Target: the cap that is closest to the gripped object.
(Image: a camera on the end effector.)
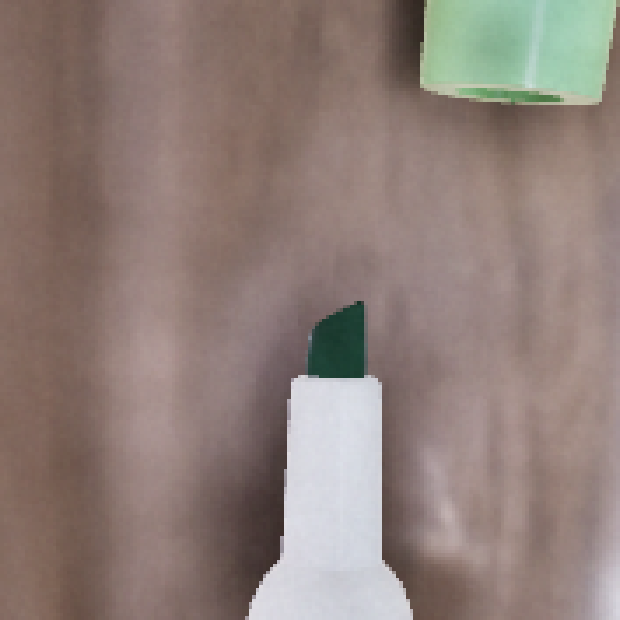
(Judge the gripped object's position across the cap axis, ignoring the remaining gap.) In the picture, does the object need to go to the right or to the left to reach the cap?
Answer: It needs to go to the right.

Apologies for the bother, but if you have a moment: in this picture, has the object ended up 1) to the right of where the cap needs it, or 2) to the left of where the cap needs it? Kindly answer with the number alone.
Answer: 2

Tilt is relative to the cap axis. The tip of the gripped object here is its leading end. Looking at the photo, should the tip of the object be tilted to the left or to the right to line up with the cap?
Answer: To the right.
